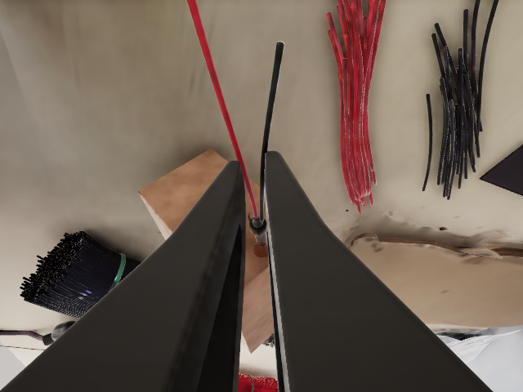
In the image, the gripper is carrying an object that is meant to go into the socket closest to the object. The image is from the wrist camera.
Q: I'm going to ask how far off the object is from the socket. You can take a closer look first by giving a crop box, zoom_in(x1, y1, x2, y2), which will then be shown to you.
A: zoom_in(220, 170, 320, 270)
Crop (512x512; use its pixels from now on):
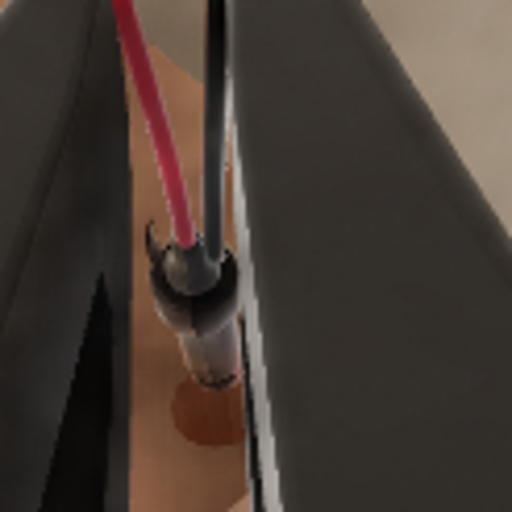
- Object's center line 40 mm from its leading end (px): (142, 22)
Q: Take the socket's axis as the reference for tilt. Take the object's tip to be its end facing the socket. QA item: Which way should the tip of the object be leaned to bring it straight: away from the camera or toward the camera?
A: The tip should be leaned 10° toward the camera.
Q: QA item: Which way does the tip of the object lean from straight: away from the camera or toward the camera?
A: The tip leans 10° away from the camera.
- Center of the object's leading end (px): (217, 370)
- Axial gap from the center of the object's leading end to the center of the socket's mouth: 3 mm
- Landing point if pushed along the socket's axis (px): (222, 393)
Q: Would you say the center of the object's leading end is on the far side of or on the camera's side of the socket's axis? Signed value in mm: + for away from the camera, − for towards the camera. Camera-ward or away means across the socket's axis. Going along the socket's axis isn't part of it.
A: 1
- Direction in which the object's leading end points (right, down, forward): [0.09, 0.53, 0.84]
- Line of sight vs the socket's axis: 33°
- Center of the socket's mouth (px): (223, 405)
